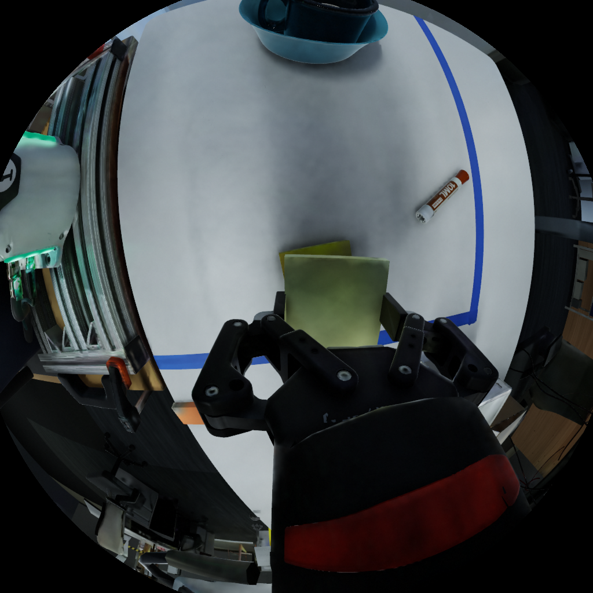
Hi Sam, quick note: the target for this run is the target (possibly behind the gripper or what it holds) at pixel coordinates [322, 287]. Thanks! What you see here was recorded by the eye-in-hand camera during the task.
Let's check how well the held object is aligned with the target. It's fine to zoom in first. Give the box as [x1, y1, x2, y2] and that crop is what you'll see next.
[240, 200, 410, 370]
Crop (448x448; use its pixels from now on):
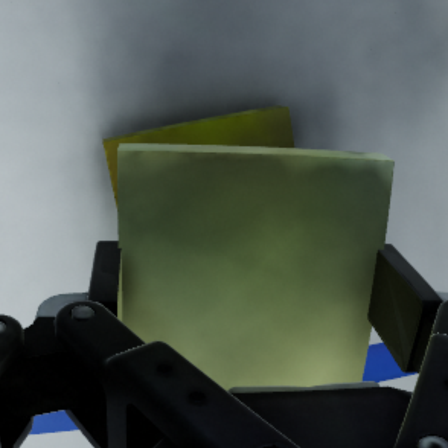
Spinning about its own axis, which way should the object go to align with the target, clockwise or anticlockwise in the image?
It should go anticlockwise.
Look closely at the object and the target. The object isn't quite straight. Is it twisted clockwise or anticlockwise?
clockwise
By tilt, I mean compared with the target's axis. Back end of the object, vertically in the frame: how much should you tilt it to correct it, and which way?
3.0°, up
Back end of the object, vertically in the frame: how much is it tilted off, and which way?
3.0°, down
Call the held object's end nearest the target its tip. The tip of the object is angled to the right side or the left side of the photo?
It is angled to the right side.
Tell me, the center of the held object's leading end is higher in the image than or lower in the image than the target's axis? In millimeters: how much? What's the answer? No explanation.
4.2 mm higher
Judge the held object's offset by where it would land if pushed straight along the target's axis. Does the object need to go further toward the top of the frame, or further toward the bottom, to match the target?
Further toward the bottom
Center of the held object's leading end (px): (249, 273)
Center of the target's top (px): (217, 231)
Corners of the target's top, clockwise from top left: (101, 141), (289, 105), (314, 309), (146, 349)
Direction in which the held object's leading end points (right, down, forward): [-0.01, -0.34, 0.94]
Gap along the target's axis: 67.0 mm
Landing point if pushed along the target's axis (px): (205, 221)
